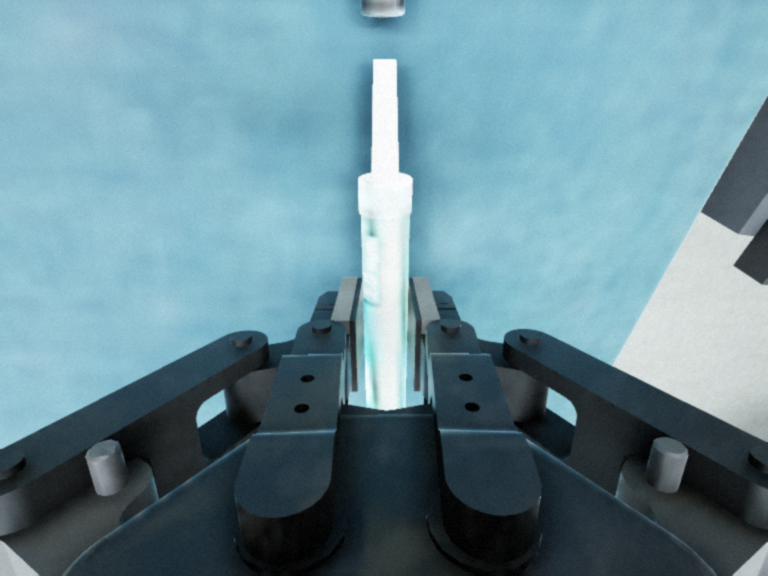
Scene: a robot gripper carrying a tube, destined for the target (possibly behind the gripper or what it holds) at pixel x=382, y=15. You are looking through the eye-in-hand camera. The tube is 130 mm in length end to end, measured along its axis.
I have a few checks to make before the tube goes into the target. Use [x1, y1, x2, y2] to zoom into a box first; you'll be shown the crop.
[320, 0, 520, 200]
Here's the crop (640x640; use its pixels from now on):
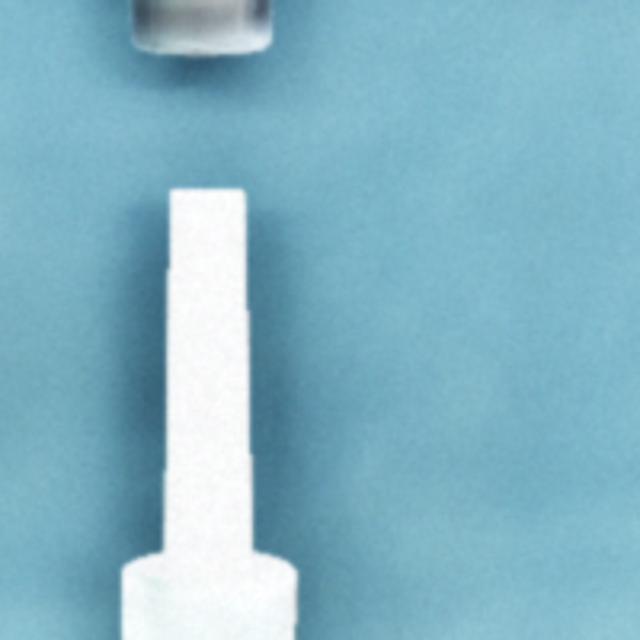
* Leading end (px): (207, 189)
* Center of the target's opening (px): (201, 48)
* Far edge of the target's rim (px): (201, 41)
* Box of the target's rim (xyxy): [142, 42, 260, 54]
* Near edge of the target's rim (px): (200, 54)
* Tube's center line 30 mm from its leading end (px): (208, 559)
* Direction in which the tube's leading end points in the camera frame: [0.00, -0.89, -0.45]
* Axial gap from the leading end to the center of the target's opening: 9.8 mm
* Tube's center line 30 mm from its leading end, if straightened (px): (206, 544)
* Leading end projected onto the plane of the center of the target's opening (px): (207, 50)
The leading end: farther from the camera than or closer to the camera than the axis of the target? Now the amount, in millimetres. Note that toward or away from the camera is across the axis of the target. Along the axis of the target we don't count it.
Unclear from this view: somewhere between 6.0 mm closer and 5.0 mm farther. I'd look again from closer, or from another side.
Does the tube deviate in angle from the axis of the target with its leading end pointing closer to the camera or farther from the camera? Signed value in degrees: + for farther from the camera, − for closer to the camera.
9
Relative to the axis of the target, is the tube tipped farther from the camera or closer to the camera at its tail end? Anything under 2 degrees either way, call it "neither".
Closer
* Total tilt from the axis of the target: 9 degrees
